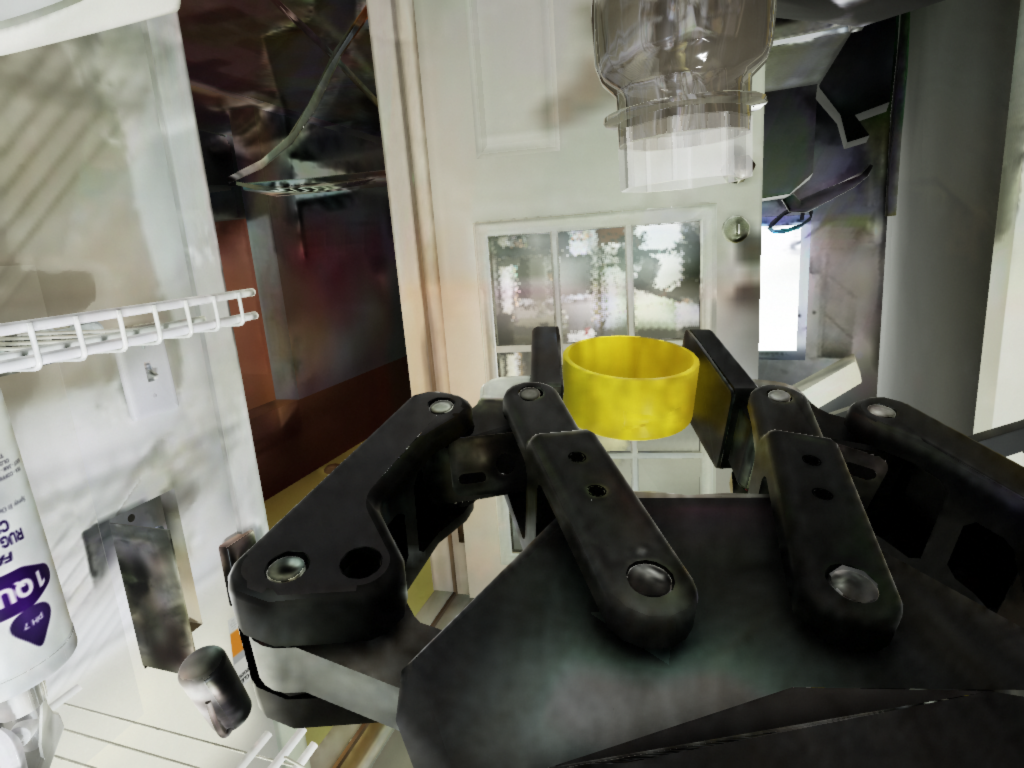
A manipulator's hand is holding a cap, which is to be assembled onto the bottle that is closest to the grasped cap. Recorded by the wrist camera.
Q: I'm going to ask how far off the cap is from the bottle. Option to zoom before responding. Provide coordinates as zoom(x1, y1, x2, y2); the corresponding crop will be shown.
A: zoom(500, 90, 850, 440)
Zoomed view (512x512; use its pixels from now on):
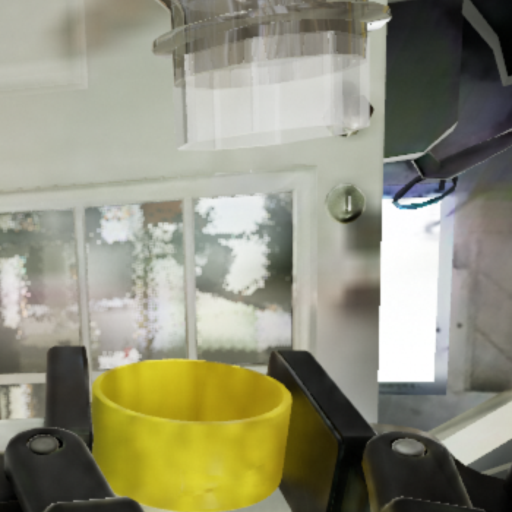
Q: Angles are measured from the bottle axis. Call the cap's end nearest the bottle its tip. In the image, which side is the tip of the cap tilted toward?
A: Right
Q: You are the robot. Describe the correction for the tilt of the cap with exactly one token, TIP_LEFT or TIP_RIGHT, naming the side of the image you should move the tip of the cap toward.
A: TIP_LEFT
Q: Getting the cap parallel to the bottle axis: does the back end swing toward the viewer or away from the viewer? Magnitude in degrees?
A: 9° toward
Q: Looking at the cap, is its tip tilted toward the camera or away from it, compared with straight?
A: toward
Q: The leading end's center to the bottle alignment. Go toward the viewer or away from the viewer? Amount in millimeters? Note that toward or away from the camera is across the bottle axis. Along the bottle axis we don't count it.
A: Unclear from this view: probably between 8 mm toward and 2 mm away. I'd look again from closer, or from another side.
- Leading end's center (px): (190, 388)
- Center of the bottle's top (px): (268, 139)
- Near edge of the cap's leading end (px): (184, 424)
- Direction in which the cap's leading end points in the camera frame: [0.00, -0.93, -0.38]
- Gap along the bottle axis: 40 mm
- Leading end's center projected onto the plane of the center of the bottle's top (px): (182, 149)
